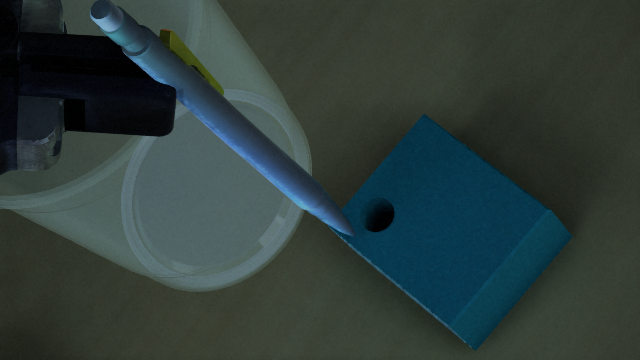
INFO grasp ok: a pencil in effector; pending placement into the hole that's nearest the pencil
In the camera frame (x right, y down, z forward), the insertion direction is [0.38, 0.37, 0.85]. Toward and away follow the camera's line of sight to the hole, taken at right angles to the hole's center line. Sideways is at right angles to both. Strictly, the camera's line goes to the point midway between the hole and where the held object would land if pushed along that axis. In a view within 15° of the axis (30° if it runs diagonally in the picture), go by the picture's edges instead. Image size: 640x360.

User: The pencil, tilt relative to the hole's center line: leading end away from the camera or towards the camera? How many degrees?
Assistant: 0.9° towards
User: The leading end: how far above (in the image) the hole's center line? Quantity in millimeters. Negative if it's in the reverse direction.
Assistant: -8.6
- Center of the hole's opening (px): [377, 214]
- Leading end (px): [354, 235]
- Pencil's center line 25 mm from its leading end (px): [319, 203]
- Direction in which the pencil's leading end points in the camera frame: [0.40, 0.37, 0.84]
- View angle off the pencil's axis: 31.1°
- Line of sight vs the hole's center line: 30.2°
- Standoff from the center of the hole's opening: 1.3 mm
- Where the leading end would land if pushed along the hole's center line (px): [356, 237]
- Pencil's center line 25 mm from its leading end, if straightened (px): [321, 203]
